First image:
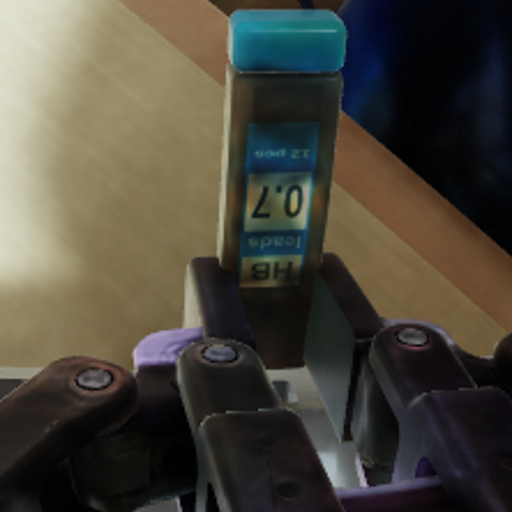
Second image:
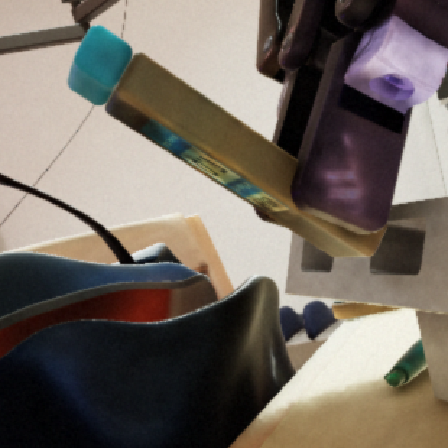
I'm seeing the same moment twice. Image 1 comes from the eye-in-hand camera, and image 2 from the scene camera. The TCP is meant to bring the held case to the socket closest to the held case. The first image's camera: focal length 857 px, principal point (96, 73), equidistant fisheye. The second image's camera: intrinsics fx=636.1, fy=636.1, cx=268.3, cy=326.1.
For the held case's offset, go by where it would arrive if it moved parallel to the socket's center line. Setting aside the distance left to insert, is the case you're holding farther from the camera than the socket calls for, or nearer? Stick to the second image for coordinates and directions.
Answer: Farther
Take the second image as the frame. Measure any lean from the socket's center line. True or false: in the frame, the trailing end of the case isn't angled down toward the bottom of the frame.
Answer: True
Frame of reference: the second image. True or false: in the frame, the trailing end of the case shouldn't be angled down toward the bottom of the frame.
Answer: False
